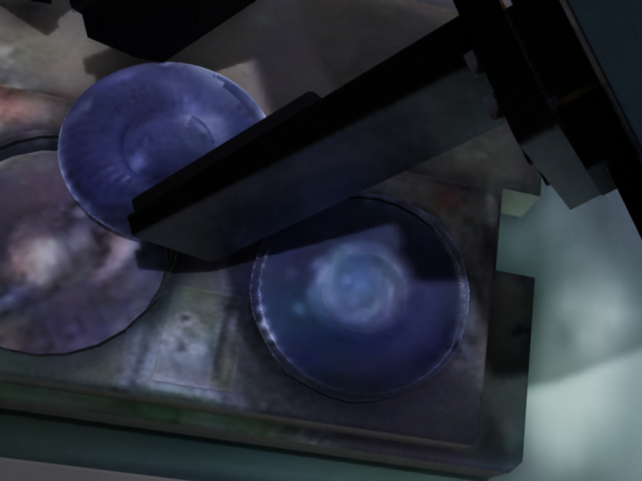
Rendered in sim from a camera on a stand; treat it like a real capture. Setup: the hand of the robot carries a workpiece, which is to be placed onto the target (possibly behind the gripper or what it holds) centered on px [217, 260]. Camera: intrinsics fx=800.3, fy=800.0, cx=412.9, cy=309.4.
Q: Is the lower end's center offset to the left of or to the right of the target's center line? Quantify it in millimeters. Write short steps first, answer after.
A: Lower end at (169, 148), target at (217, 260)
Gap along the axis ≈ 4.1 mm
Pushed straight on, it lands at (170, 157)
Its miss has a component of 40.2 px to the left
Scale that way ≈ 4.72 px/mm
Offset = 40.2 / 4.72 = 8.5 mm
Final answer: Left, 8.5 mm

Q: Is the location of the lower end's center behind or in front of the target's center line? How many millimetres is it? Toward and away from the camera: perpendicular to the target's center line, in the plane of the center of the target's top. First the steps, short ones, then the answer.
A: Lower end at (169, 148), target at (217, 260)
Gap along the axis ≈ 4.1 mm
Pushed straight on, it lands at (170, 157)
Its miss has a component of 105.0 px away from the viewer
Scale that way ≈ 4.22 px/mm
Offset = 105.0 / 4.22 = 24.9 mm
Final answer: Behind, 24.9 mm

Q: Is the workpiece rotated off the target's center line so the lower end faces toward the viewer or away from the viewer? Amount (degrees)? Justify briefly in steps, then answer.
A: Lower end at (169, 148)
10 mm back along its center line: (165, 121)
If it were straight, that would be at (167, 125)
The difference has a component of 3.9 px away from the viewer
At about 4.36 px/mm, that's 3.9 / 4.36 = 0.9 mm
Its tail end leans asin(0.9 / 10) = 5° that way, so its lower end points toward the viewer
Final answer: Toward, 5°

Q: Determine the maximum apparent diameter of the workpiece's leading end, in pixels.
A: 217 px

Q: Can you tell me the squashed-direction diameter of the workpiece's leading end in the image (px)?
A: 179 px

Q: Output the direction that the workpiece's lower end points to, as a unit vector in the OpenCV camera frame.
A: [-0.19, 0.37, 0.91]

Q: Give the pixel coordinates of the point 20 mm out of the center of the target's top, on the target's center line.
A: (217, 225)

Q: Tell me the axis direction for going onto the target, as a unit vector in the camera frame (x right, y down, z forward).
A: [-0.23, 0.28, 0.93]

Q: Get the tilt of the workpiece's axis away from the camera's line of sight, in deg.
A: 33°

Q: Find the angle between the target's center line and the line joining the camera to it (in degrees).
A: 20°

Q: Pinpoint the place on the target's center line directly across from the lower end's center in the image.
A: (217, 254)
